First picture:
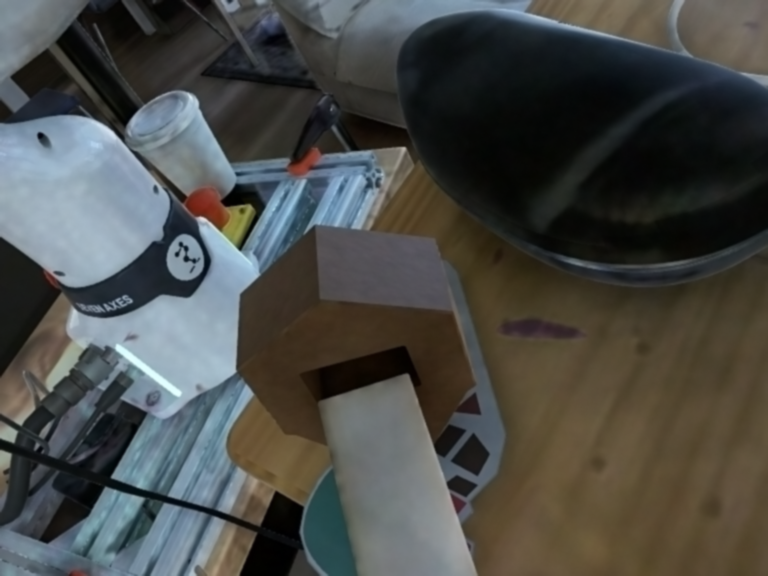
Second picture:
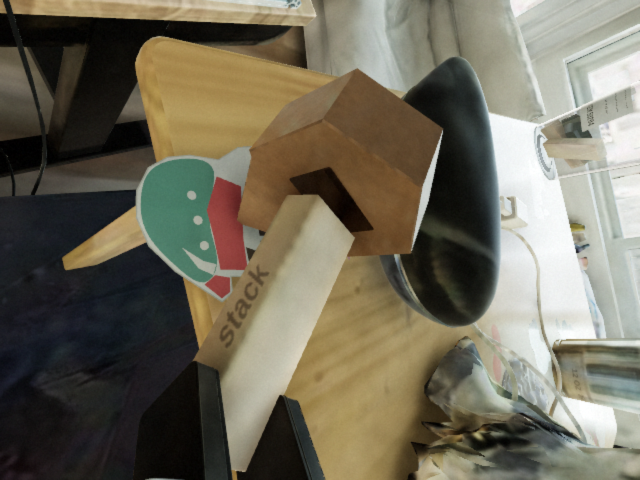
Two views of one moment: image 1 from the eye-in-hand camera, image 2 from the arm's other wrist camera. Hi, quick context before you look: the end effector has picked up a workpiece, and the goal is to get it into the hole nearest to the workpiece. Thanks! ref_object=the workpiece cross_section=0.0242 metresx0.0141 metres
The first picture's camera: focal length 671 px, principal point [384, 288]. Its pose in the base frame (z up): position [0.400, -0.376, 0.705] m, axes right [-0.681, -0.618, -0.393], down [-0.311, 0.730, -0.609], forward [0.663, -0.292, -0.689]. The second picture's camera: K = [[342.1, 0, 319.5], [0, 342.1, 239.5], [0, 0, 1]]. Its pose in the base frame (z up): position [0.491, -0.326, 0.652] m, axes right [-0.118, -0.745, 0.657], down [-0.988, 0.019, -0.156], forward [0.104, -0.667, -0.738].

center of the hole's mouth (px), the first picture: [361, 379]
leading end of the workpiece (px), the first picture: [367, 398]
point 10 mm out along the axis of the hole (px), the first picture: [365, 411]
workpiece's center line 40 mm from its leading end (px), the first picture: [410, 550]
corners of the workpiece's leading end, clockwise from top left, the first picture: [316, 400], [408, 371], [414, 397], [328, 424]
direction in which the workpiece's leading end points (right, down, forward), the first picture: [-0.26, -0.75, 0.61]
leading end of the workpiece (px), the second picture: [322, 216]
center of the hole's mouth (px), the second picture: [331, 204]
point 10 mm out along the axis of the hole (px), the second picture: [320, 226]
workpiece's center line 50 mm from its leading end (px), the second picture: [249, 360]
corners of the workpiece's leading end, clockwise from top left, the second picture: [286, 194], [318, 193], [355, 238], [325, 235]
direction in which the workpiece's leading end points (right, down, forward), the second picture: [0.42, -0.84, 0.36]
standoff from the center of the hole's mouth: 4.9 mm
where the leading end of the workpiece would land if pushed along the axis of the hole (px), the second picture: [327, 206]
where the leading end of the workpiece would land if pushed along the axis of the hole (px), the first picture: [365, 383]
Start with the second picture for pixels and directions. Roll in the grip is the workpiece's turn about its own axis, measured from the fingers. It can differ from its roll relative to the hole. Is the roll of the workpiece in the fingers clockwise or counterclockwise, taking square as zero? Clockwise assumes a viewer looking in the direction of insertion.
clockwise
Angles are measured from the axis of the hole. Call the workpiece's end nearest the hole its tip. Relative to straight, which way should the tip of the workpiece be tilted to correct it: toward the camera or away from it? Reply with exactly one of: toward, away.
away
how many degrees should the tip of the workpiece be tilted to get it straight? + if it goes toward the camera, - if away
-9.9°
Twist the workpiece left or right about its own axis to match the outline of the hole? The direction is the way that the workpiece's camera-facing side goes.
left
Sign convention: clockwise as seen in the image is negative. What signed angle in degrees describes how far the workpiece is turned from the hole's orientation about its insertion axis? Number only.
-5.9
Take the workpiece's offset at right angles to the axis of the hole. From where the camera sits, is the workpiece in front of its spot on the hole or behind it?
behind
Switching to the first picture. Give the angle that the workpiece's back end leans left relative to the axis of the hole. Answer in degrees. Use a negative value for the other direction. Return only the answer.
-8.4
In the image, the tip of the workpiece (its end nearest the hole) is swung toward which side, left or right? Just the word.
left
